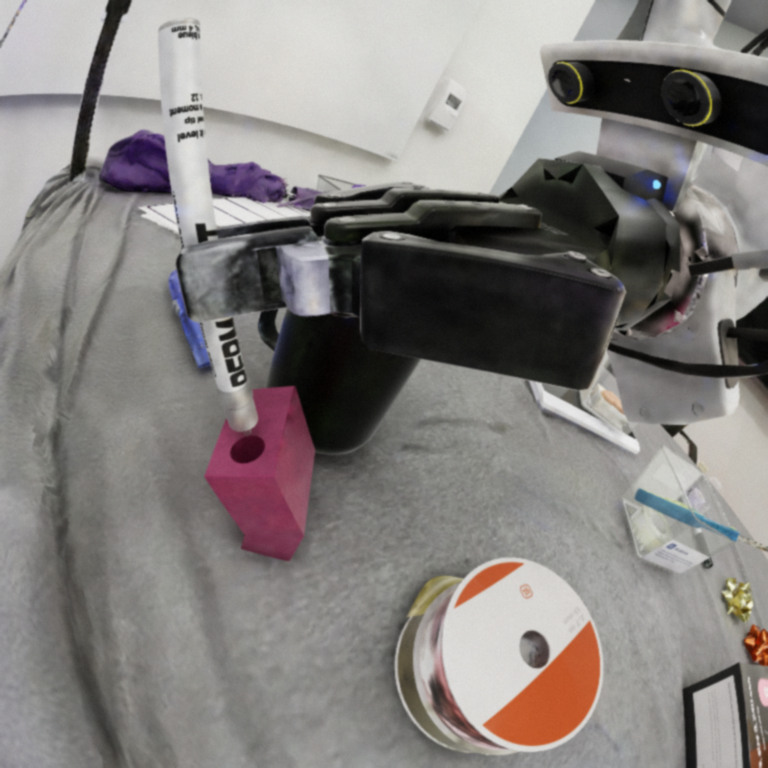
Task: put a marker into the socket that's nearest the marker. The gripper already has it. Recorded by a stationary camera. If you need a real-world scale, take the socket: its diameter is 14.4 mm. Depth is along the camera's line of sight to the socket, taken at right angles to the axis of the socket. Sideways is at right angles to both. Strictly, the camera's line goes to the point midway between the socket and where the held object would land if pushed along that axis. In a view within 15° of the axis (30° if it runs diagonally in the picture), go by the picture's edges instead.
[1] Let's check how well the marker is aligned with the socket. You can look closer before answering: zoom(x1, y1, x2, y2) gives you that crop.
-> zoom(150, 320, 330, 500)
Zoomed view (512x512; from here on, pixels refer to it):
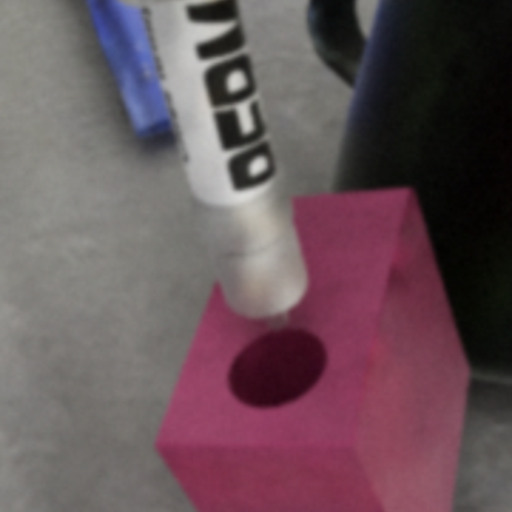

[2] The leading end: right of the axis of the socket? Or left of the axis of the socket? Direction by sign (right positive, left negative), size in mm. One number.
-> 2.6

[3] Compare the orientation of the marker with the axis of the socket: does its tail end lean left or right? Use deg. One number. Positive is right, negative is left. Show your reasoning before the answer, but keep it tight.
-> Leading end at [279, 327]
30 mm back along its center line: [225, 150]
If it were straight, that would be at [203, 152]
The difference has a component of 20.8 px right
At about 8.22 px/mm, that's 20.8 / 8.22 = 2.5 mm
Its tail end leans asin(2.5 / 30) = 5° that way, so its leading end points left
Final answer: 5

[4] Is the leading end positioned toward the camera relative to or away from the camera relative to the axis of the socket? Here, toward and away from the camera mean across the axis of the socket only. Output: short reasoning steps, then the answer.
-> Leading end at [279, 327], socket at [277, 367]
Gap along the axis ≈ 2.3 mm
Pushed straight in, it lands at [284, 338]
Its miss has a component of 22.7 px away from the camera
Scale that way ≈ 4.93 px/mm
Offset = 22.7 / 4.93 = 4.6 mm
Final answer: away

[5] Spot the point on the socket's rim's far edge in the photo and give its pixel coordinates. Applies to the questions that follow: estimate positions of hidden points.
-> [262, 335]

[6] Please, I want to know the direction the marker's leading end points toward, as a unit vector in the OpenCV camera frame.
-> [-0.01, 0.78, 0.62]

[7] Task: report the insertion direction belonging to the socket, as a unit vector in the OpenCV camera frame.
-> [0.08, 0.78, 0.62]
